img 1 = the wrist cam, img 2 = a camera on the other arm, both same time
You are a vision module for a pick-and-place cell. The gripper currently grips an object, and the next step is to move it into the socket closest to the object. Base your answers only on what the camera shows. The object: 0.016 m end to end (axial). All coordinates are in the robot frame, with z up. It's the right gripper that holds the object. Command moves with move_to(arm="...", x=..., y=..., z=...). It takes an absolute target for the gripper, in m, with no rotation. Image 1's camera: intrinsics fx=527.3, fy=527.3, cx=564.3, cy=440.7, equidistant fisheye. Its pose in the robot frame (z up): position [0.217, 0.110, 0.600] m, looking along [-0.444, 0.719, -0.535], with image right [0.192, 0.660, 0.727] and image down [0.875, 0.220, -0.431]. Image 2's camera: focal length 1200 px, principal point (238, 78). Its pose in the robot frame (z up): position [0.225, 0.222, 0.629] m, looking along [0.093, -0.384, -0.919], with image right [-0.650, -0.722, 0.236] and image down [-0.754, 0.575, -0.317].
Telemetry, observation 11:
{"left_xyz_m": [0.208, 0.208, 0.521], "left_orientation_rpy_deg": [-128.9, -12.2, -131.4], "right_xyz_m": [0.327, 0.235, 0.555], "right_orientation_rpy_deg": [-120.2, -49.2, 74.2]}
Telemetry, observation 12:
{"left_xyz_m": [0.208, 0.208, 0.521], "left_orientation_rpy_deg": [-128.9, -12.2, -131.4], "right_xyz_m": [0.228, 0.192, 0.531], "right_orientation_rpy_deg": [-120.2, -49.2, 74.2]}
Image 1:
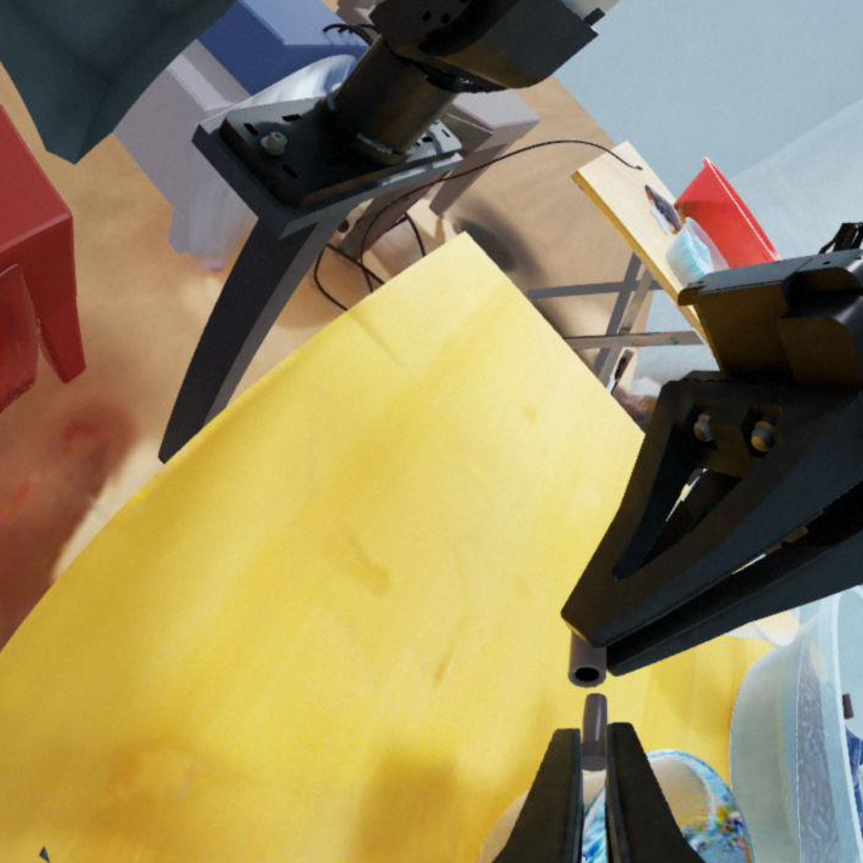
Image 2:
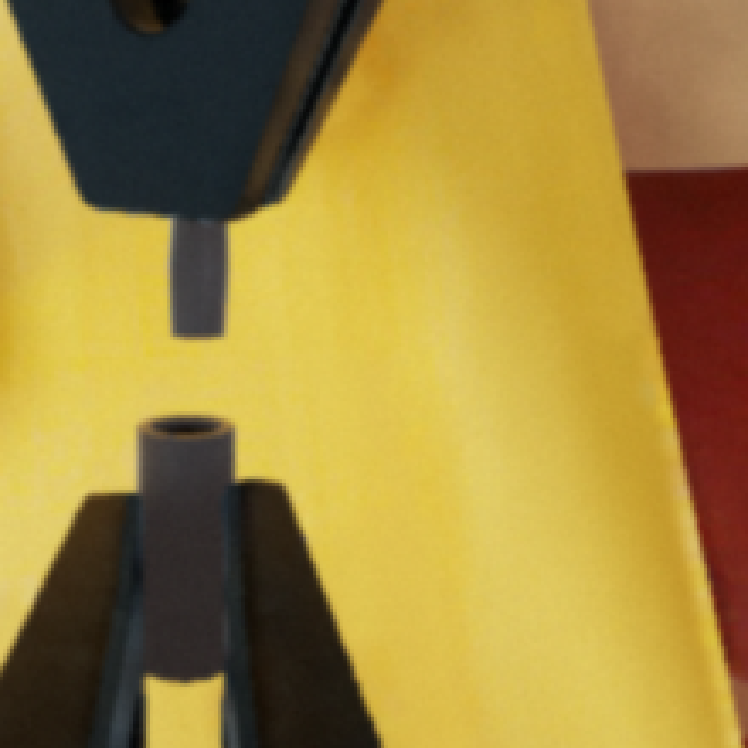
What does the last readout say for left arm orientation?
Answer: [-128.9, -12.2, -131.4]
